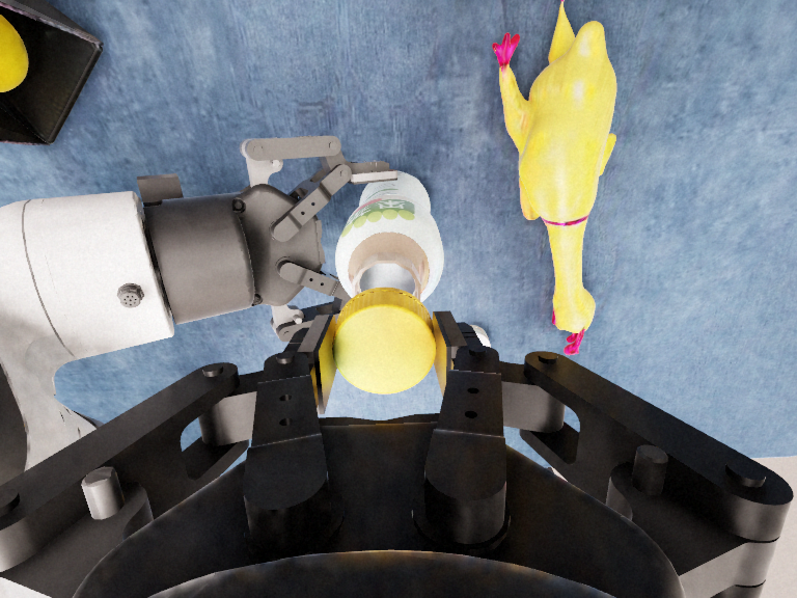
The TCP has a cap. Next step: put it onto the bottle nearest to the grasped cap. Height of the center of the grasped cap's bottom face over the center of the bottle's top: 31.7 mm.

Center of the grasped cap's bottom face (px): (384, 331)
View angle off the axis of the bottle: 23°
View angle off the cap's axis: 28°
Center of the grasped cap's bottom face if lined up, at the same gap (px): (385, 324)
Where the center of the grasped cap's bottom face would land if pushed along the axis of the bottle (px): (386, 299)

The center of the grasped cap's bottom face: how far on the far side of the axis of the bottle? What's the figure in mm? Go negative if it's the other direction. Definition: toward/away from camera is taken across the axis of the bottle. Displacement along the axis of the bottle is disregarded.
+3.1

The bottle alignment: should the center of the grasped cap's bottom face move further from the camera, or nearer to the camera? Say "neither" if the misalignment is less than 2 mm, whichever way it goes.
Nearer
